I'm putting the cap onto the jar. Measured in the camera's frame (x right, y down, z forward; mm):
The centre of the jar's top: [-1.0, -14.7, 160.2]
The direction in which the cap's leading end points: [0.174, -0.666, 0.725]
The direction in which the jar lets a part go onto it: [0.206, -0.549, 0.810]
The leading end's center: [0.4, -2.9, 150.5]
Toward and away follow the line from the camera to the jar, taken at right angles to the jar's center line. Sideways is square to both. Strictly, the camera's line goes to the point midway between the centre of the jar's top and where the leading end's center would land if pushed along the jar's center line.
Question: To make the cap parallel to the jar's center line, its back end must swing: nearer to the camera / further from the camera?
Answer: nearer
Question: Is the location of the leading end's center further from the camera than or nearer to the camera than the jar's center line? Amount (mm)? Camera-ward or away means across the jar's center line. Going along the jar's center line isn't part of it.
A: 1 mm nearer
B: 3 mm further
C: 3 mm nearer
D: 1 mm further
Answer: B
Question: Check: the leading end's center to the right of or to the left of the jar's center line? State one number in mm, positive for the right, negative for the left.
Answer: 6
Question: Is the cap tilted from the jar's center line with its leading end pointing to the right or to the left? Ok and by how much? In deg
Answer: left, 4°
